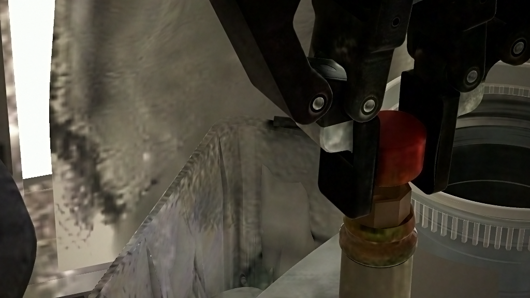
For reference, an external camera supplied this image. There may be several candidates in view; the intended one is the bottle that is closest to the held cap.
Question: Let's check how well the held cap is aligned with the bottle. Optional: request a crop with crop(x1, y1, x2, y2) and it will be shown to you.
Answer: crop(330, 120, 450, 240)
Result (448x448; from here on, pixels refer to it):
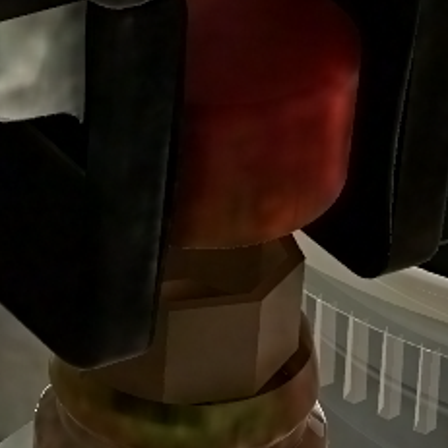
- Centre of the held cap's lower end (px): [207, 168]
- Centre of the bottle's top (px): [182, 244]
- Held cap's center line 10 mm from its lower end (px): [212, 69]
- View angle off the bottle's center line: 57°
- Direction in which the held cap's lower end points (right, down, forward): [-0.01, 0.85, 0.53]
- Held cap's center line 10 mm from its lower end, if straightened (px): [214, 68]
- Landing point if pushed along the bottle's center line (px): [200, 259]
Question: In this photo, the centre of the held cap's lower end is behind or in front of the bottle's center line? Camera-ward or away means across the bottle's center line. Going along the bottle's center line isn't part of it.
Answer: In front
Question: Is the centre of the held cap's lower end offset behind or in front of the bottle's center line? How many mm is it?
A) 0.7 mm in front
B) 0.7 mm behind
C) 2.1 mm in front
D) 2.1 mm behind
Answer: C
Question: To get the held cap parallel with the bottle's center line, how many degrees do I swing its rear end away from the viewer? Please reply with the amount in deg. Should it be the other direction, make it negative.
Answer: 0
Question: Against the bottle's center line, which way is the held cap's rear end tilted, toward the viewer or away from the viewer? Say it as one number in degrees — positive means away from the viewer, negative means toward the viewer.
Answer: 0
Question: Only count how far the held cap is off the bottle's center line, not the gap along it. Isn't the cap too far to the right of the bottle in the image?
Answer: Yes
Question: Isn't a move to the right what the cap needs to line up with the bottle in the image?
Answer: No
